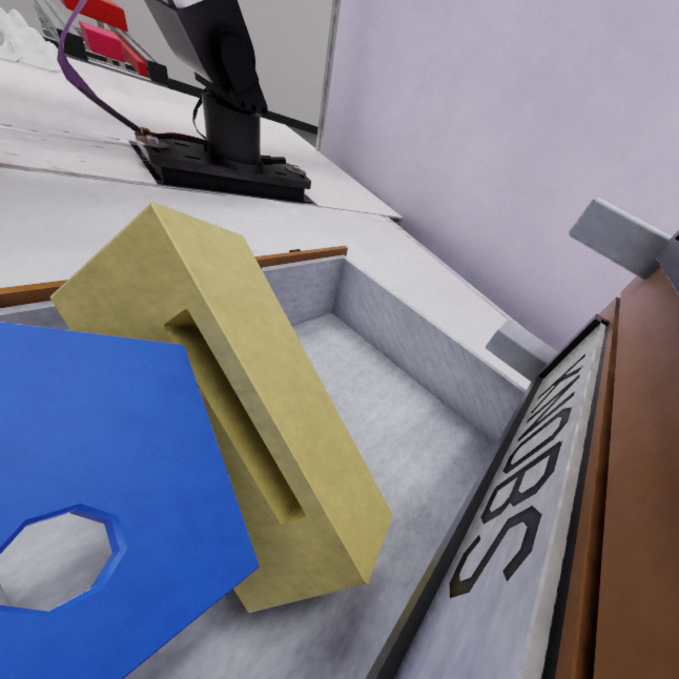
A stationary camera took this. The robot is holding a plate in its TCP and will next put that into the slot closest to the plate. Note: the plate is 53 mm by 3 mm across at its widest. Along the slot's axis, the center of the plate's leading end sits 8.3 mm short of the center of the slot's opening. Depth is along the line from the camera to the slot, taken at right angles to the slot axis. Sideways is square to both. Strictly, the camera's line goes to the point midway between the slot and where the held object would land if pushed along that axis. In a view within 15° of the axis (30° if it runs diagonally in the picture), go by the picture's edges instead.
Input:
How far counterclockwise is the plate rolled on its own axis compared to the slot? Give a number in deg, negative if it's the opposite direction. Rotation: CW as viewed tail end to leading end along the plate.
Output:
0
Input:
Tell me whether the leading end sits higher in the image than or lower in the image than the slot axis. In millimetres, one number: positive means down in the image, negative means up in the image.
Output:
4
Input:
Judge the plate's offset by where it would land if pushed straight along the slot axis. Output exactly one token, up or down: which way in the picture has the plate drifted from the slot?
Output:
down
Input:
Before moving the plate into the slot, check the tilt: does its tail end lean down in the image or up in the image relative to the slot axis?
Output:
Up
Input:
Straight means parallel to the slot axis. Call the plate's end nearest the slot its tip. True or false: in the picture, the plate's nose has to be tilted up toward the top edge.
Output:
True
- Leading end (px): (216, 452)
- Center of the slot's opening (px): (236, 423)
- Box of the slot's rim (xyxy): [162, 307, 306, 525]
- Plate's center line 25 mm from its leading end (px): (54, 494)
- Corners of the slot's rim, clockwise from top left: (162, 325), (186, 307), (306, 516), (281, 525)
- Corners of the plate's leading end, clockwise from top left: (176, 349), (184, 344), (260, 566), (250, 569)
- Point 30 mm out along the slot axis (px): (84, 493)
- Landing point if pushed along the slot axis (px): (243, 437)
